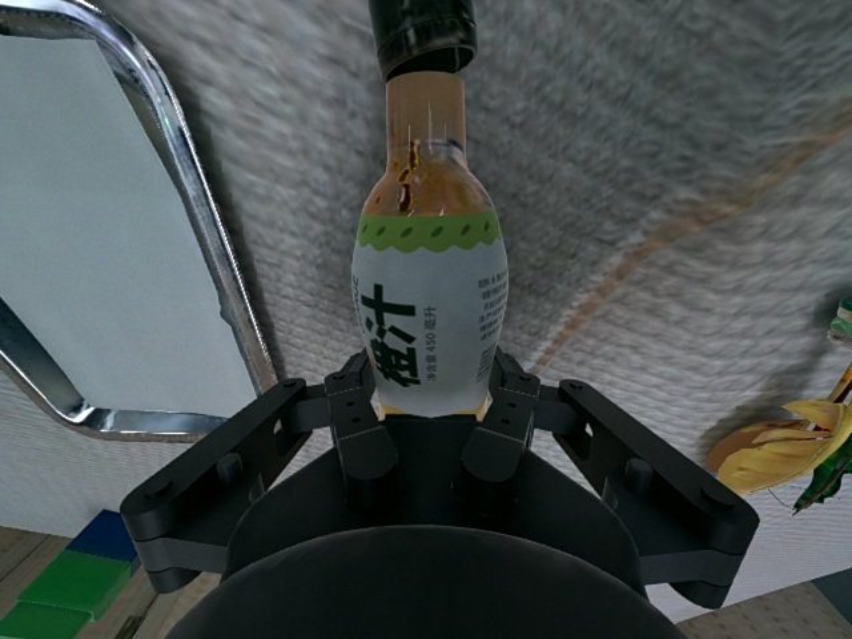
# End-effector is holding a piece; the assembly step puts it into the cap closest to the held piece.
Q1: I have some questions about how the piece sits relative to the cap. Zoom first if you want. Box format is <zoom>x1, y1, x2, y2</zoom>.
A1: <zoom>220, 0, 610, 390</zoom>
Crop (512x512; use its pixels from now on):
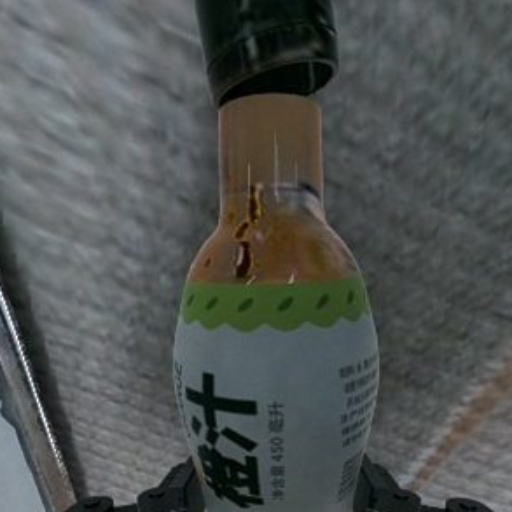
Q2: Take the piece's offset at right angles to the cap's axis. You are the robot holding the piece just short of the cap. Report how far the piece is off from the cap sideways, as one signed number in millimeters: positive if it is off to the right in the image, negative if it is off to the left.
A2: -2.3 mm
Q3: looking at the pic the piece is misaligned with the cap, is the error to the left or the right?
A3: to the left
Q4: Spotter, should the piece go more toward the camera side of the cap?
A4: Yes
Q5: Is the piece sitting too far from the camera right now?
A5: Yes
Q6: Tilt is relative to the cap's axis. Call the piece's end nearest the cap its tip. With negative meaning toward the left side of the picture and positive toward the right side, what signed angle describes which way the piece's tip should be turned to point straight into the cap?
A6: -10°
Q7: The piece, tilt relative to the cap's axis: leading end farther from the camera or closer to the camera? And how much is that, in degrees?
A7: 2° farther
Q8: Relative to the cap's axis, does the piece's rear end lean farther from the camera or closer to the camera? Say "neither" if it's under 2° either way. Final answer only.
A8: closer
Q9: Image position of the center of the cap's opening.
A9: [275, 90]
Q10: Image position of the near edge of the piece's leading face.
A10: [265, 93]
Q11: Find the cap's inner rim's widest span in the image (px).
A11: 120
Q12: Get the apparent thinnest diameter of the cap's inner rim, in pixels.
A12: 39
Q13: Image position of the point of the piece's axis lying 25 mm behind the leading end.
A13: [272, 225]
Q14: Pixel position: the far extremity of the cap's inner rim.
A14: [277, 108]
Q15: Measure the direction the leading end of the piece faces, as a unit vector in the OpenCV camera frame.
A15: [-0.03, -0.89, -0.46]
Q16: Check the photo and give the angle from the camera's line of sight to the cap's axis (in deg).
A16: 76
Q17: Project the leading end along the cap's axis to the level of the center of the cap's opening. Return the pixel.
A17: [266, 96]
